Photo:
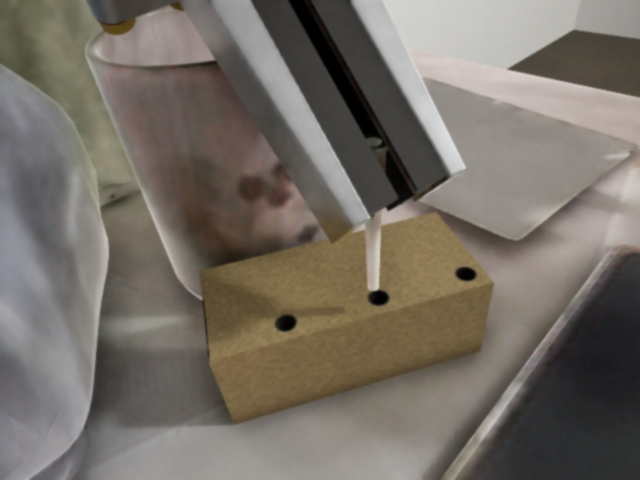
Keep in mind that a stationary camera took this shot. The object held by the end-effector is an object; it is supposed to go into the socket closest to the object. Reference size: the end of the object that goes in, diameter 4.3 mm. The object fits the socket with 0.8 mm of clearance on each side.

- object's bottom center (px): [373, 287]
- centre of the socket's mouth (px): [378, 297]
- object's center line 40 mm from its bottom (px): [370, 172]
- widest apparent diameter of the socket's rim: 19 px
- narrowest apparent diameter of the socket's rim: 14 px
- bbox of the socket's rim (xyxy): [369, 291, 388, 304]
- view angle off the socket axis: 43°
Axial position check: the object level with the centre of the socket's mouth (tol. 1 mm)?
no
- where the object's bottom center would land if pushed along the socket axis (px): [374, 308]
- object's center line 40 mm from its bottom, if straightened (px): [369, 169]
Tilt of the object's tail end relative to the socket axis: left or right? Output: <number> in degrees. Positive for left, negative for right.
0
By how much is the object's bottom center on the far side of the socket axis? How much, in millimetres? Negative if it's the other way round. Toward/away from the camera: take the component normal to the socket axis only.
-4
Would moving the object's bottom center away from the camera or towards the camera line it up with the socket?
away
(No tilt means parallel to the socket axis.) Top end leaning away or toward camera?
toward
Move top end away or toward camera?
away
